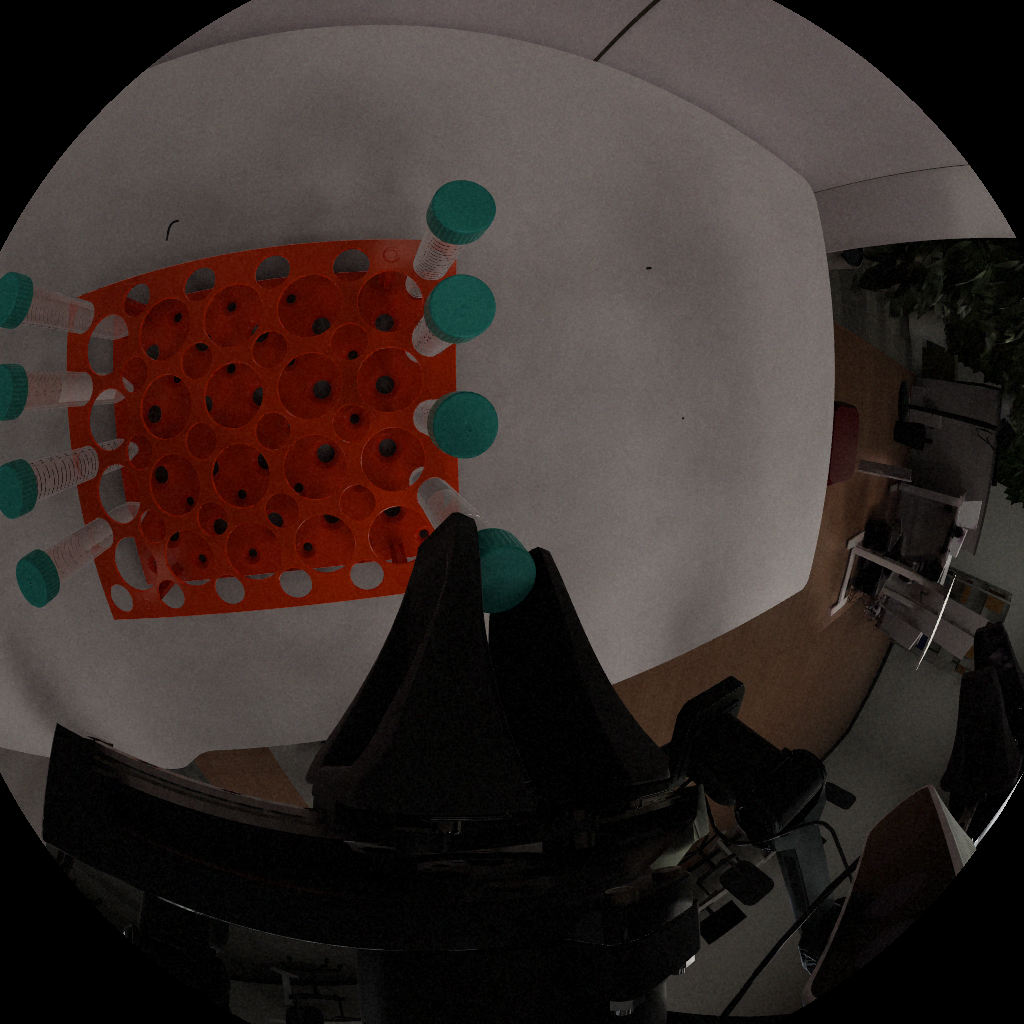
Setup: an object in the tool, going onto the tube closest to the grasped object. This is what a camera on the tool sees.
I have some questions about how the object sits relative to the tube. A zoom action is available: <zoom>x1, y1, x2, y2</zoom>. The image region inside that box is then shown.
<zoom>400, 470, 560, 630</zoom>
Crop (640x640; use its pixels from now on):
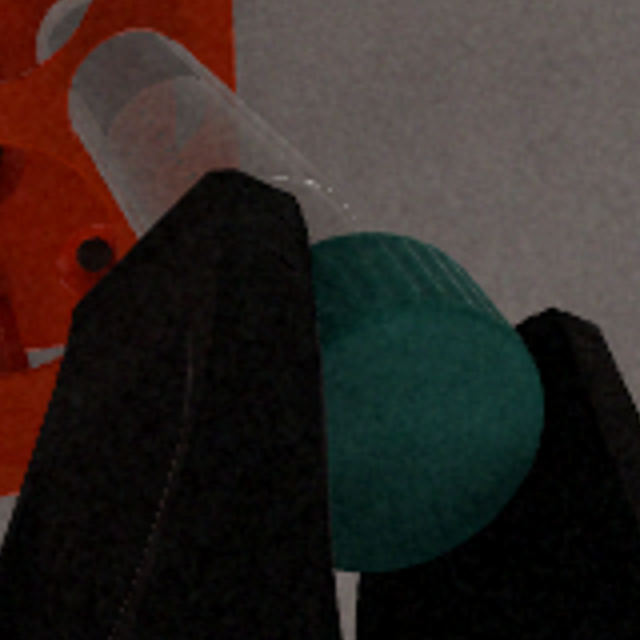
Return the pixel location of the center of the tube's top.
(272, 266)
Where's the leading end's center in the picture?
(349, 368)
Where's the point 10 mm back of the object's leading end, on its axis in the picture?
(398, 443)
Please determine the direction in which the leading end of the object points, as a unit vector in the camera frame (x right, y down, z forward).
[-0.37, -0.38, 0.85]
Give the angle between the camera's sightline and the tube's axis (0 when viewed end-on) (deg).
24
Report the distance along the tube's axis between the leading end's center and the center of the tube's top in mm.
21 mm
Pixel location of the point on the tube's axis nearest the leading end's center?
(350, 363)
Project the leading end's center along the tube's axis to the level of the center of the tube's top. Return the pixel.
(272, 270)
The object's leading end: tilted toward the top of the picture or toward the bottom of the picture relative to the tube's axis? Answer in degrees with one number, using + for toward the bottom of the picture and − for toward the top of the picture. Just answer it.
-7
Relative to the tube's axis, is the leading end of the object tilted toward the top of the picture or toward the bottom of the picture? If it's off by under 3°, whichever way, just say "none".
Up
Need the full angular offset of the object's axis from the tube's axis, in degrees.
7
